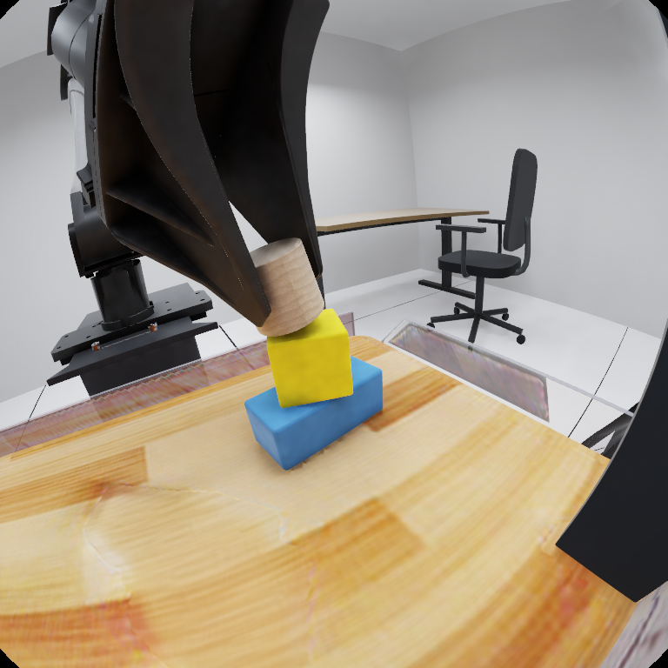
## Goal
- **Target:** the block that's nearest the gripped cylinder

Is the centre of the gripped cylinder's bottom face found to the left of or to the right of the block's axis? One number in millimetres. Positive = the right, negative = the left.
-4.9
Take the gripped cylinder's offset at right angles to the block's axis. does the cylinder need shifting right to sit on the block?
yes
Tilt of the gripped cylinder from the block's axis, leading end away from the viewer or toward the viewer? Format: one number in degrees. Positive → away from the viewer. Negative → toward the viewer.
5.9
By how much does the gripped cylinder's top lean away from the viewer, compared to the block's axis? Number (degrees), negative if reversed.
-5.9
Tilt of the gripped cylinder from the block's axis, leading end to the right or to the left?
Right
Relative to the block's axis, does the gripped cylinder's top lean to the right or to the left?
Left
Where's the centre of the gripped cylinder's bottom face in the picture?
[290, 315]
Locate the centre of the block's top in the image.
[303, 324]
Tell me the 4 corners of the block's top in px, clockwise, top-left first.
[266, 318], [333, 307], [348, 331], [265, 345]
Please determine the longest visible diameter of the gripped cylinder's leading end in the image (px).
72 px
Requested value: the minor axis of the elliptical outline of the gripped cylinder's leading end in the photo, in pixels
30 px
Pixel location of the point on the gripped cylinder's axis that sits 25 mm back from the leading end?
[268, 262]
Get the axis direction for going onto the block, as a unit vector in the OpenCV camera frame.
[0.10, 0.91, 0.41]
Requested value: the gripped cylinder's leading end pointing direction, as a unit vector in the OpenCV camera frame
[0.30, 0.80, 0.51]
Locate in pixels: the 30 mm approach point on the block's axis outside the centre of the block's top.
[293, 256]
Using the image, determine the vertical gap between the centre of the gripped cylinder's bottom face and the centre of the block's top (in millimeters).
5.3 mm
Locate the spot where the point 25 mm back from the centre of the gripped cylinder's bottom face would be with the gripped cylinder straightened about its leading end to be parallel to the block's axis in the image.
[281, 257]
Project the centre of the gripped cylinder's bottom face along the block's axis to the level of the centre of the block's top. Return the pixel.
[292, 326]
